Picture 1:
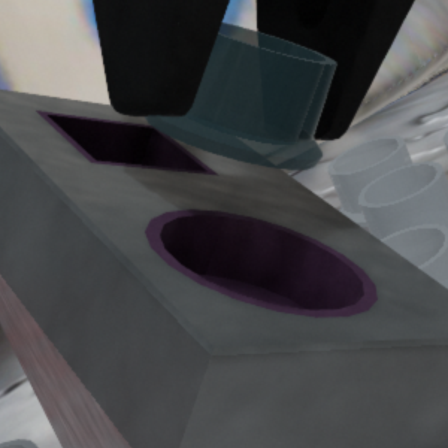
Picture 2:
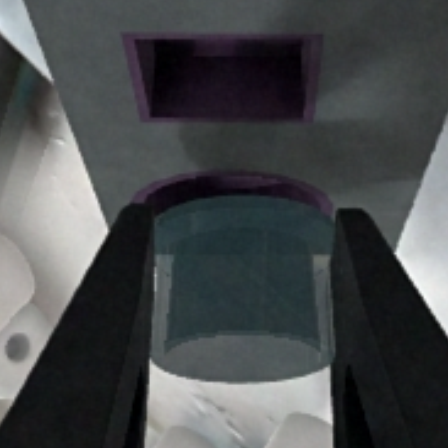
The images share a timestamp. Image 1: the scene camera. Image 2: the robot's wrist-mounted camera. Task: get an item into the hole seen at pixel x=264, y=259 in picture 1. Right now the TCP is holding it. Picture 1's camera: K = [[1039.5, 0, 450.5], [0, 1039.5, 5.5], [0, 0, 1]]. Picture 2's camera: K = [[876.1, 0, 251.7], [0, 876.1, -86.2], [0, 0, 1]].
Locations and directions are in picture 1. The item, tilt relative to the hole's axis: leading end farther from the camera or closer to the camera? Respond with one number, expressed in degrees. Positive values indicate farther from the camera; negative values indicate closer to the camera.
-3

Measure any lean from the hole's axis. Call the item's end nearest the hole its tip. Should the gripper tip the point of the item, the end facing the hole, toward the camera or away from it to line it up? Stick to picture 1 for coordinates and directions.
Away from it

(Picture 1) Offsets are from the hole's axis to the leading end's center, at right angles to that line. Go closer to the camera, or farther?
Closer.

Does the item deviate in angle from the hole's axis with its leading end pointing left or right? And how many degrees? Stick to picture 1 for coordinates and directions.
1 degree right

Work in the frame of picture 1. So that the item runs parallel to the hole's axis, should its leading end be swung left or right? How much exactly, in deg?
1 degree left

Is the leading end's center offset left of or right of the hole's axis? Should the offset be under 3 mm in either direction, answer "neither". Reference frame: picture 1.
Left

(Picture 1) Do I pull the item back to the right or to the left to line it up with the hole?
right
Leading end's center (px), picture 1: (232, 139)
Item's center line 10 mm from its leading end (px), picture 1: (256, 63)
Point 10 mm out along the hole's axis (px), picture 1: (292, 177)
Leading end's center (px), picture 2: (242, 236)
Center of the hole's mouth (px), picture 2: (231, 210)
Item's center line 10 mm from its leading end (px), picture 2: (242, 328)
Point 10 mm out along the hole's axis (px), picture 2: (230, 288)
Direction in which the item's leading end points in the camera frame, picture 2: [-0.01, -0.75, 0.67]
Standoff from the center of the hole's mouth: 8.7 mm
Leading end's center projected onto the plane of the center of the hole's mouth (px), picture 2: (243, 163)
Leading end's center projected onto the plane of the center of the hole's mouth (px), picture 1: (209, 204)
